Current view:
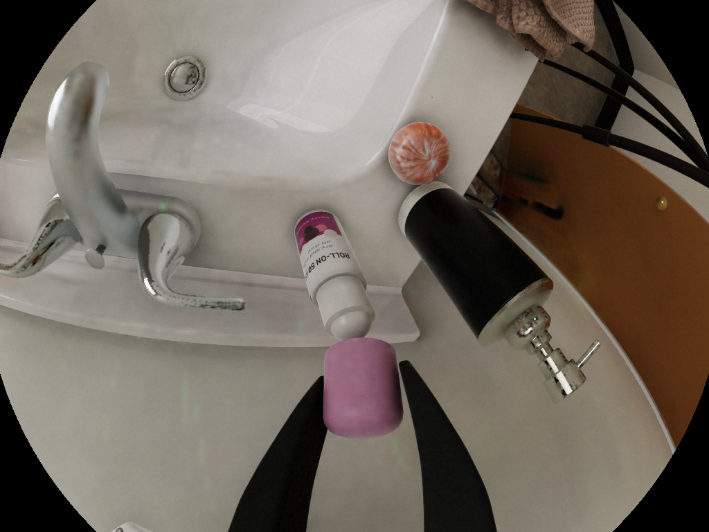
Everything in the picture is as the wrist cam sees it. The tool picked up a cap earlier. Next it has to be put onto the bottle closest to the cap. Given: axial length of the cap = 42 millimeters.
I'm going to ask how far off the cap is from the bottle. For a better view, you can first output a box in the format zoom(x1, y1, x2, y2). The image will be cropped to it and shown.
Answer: zoom(300, 320, 420, 440)
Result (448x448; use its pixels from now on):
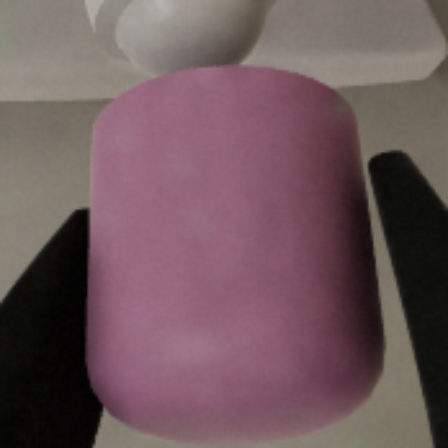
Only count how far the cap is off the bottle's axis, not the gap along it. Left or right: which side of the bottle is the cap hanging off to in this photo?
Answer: left
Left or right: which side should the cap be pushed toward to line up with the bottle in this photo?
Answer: right
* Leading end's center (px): (225,138)
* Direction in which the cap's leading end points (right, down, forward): [-0.03, -0.64, 0.77]
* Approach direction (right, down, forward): [-0.30, -0.66, 0.69]
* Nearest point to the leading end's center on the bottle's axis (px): (239,141)
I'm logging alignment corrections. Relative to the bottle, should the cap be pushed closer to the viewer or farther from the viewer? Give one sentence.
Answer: It should be pushed farther from the viewer.
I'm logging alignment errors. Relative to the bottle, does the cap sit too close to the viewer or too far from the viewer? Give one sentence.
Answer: It sits too close to the viewer.
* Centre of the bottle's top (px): (212,69)
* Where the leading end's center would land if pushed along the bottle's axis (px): (198,65)
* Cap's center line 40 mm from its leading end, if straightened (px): (328,405)
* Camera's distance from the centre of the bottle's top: 14.2 cm
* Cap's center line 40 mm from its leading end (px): (239,418)
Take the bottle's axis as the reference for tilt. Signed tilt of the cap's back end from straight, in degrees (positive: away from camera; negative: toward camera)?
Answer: -7°
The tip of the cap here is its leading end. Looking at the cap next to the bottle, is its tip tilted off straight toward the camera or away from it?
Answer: Its tip is tilted off away from the camera.
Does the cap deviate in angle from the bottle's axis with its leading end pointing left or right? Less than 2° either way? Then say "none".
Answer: Right
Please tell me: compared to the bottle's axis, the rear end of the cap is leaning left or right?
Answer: Left
